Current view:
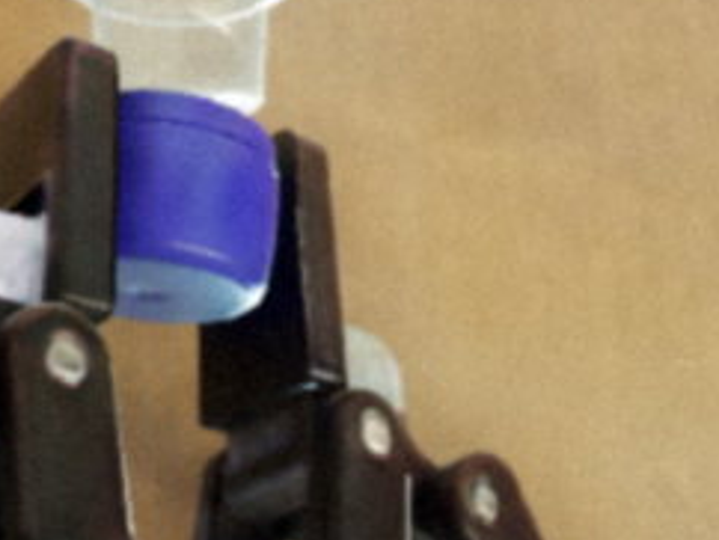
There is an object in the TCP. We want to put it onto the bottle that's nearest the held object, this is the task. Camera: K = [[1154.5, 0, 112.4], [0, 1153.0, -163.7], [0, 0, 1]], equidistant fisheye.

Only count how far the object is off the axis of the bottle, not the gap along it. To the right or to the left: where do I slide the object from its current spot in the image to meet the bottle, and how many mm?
To the right, 1 mm

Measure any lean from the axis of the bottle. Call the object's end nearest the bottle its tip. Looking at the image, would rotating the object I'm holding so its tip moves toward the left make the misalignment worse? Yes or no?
No

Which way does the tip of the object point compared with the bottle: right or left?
Right

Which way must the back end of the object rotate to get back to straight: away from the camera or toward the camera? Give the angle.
Away from the camera, 7.9°

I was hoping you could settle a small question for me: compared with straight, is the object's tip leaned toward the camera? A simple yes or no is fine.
No

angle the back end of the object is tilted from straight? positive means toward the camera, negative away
+7.9°
